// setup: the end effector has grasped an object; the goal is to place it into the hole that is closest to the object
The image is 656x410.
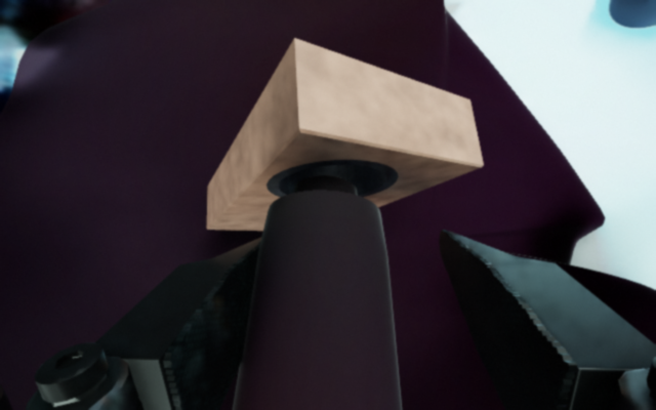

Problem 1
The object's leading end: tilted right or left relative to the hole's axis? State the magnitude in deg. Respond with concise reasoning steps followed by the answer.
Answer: Leading end at (325, 189)
50 mm back along its center line: (320, 379)
If it were straight, that would be at (338, 372)
The difference has a component of 17.1 px left
At about 4.07 px/mm, that's 17.1 / 4.07 = 4.2 mm
Its back end leans asin(4.2 / 50) = 5° that way, so its leading end points right
Final answer: Right, 5°
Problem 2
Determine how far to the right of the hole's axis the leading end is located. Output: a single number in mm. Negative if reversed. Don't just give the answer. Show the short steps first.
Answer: Leading end at (325, 189), hole at (332, 185)
Gap along the axis ≈ 3.0 mm
Pushed straight in, it lands at (324, 179)
Its miss has a component of 7.4 px left
Scale that way ≈ 3.22 px/mm
Offset = 7.4 / 3.22 = 2.3 mm
Final answer: -2.3
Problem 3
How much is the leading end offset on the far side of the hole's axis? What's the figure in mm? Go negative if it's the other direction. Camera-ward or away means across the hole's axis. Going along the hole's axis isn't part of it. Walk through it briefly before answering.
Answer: Leading end at (325, 189), hole at (332, 185)
Gap along the axis ≈ 3.0 mm
Pushed straight in, it lands at (324, 179)
Its miss has a component of 5.9 px to the near side
Scale that way ≈ 1.02 px/mm
Offset = 5.9 / 1.02 = 5.8 mm
Final answer: -5.8
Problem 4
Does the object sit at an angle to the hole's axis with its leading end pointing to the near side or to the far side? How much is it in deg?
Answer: Far side, 11°
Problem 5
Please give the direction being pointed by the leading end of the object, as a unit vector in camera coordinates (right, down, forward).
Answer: [0.02, -0.90, 0.43]
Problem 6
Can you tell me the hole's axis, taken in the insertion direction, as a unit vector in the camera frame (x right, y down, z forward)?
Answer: [-0.07, -0.97, 0.25]
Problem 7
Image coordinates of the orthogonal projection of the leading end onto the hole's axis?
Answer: (333, 193)
